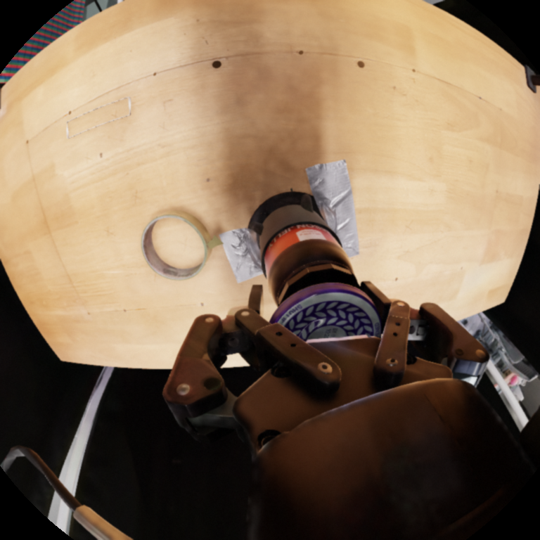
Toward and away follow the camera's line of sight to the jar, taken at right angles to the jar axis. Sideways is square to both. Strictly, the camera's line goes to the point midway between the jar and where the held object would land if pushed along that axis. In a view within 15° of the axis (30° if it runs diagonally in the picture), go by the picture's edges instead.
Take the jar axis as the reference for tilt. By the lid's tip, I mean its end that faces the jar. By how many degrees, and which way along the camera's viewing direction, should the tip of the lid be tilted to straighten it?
11° toward the camera
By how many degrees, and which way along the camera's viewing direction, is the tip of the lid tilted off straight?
11° away from the camera
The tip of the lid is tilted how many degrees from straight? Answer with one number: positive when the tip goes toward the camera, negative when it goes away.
-11°
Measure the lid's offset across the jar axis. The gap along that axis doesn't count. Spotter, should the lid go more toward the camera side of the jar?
No
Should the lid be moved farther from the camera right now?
Yes
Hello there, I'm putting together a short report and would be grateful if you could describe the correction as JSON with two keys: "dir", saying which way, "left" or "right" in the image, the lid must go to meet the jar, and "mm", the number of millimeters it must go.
{"dir": "right", "mm": 5.4}
